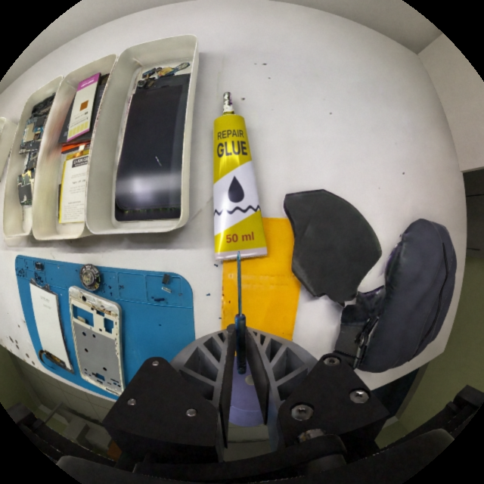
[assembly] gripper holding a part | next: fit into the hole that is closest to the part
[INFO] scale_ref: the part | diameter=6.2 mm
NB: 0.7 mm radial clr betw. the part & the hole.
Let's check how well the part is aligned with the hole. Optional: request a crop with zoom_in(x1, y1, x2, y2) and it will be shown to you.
zoom_in(190, 310, 290, 410)
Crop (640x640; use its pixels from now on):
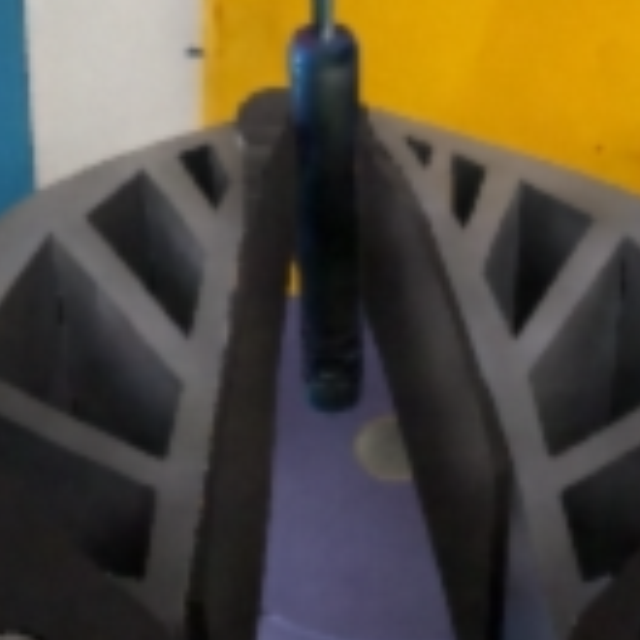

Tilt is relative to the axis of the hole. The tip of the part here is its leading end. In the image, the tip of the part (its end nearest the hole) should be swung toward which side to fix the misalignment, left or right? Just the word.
left

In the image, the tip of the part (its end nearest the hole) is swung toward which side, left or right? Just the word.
right

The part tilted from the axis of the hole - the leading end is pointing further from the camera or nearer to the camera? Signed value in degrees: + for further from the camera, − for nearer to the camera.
-10

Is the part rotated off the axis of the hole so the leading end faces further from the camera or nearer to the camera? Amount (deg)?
Nearer, 10 degrees

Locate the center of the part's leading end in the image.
(333, 395)

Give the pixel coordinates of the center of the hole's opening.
(395, 447)

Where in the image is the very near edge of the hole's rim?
(391, 476)

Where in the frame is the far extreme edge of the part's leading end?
(337, 374)

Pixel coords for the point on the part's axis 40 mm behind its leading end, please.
(324, 84)

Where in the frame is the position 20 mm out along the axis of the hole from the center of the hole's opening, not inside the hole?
(412, 347)

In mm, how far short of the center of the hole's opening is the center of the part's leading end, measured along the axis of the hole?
8.5 mm

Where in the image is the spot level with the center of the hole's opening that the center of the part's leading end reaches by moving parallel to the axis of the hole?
(328, 435)

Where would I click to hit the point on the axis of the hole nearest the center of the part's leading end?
(402, 408)
